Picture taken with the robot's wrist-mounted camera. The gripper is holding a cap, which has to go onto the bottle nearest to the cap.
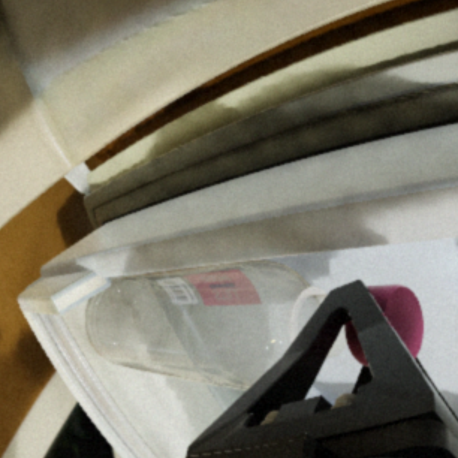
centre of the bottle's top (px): (333, 325)
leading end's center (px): (369, 326)
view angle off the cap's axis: 54 degrees
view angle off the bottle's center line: 56 degrees
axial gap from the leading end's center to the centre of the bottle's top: 15.3 mm
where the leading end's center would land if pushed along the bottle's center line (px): (336, 326)
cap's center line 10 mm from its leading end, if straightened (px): (392, 326)

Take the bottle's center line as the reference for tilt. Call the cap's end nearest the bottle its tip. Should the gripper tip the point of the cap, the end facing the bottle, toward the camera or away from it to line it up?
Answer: Toward the camera

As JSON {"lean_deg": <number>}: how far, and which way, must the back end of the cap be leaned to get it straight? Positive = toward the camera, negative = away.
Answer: {"lean_deg": -6}
